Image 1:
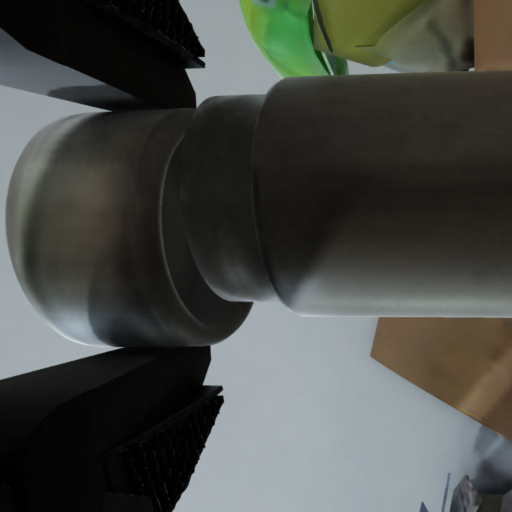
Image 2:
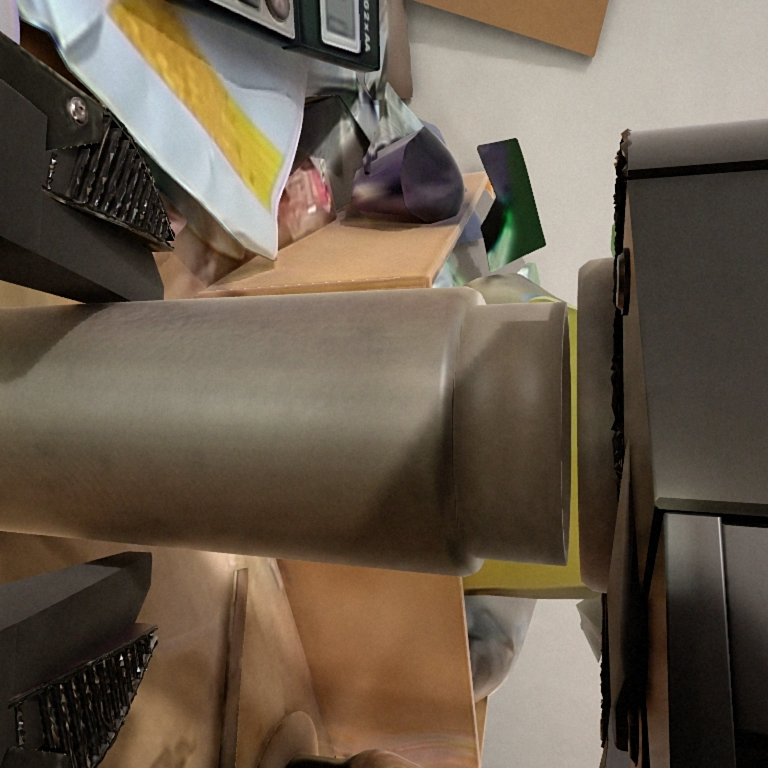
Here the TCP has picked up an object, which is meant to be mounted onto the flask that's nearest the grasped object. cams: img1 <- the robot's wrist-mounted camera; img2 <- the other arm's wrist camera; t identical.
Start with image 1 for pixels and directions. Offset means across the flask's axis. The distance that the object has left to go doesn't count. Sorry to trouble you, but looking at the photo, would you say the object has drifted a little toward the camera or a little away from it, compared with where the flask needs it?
toward
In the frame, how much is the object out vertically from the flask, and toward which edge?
7 mm, toward the bottom edge
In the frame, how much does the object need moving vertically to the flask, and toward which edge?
7 mm, toward the top edge
